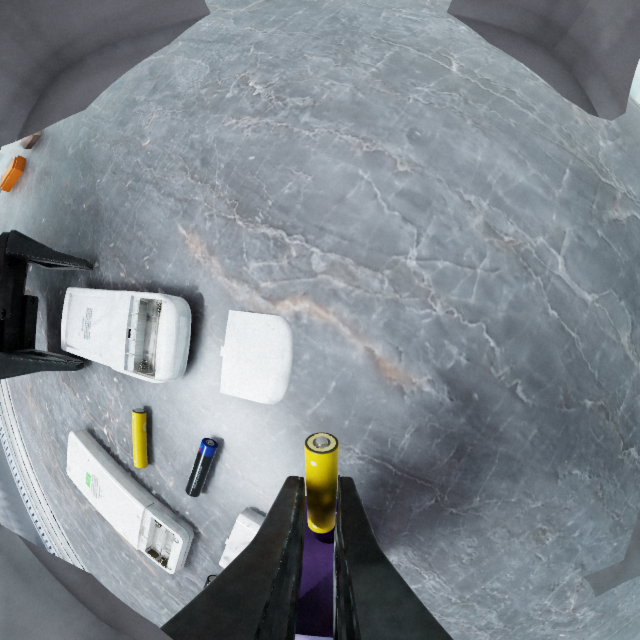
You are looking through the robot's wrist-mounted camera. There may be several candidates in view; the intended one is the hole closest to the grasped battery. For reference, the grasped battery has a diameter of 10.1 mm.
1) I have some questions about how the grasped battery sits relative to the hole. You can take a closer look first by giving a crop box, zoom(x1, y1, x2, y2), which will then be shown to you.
zoom(280, 440, 400, 560)
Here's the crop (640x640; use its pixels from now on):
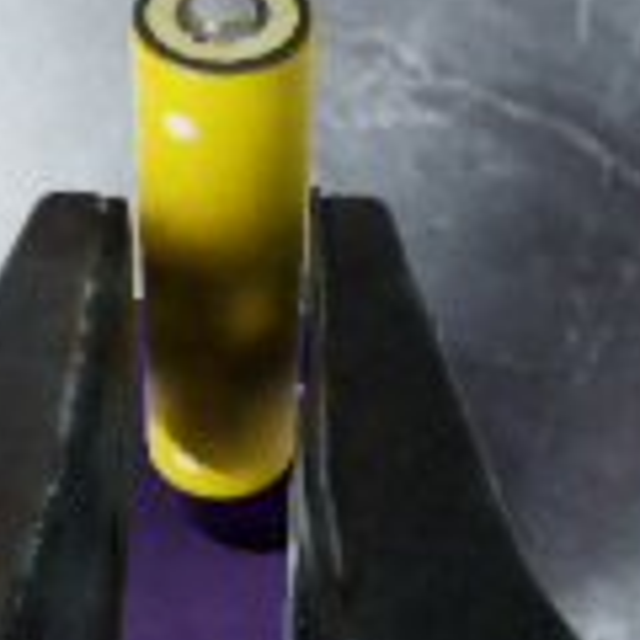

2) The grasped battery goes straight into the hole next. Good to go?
Not yet. Tilt the grasped battery's back end 6 deg to the near side, pivoting on its leading end. Move the grasped battery 3 mm right. Then slide it straight in.

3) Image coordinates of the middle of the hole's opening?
(268, 464)

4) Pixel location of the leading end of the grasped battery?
(221, 450)

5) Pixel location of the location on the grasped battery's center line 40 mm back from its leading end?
(222, 46)

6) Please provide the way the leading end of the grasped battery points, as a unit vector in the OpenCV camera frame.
[0.00, 0.95, 0.31]

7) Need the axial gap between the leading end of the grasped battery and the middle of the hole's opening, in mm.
3 mm

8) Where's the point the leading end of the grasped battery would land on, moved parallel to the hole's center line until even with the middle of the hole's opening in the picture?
(221, 469)

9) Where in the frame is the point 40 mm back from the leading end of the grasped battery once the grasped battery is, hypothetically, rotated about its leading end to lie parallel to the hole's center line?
(211, 103)
